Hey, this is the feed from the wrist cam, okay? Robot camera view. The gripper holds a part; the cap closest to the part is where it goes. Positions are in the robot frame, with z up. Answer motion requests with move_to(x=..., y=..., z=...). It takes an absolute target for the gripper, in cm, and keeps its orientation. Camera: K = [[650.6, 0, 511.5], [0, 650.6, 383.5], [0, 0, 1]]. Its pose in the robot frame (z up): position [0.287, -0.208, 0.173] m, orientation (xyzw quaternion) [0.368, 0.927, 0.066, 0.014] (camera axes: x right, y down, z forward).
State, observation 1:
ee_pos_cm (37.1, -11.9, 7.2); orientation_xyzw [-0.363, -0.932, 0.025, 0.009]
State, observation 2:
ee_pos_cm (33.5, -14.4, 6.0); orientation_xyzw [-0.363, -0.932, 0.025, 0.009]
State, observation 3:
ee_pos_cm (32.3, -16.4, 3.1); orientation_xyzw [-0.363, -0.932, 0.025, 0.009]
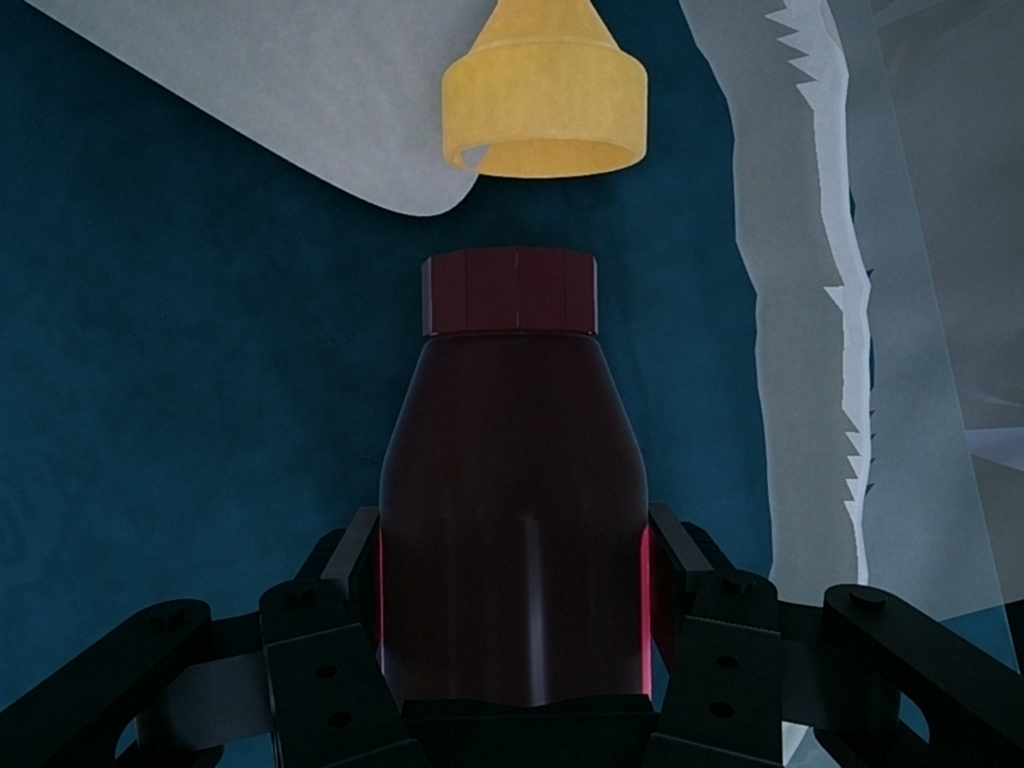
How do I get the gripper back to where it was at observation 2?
move_to(x=33.5, y=-14.4, z=6.0)
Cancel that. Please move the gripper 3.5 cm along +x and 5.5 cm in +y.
move_to(x=35.8, y=-10.9, z=3.1)
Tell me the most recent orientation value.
[-0.363, -0.932, 0.025, 0.009]
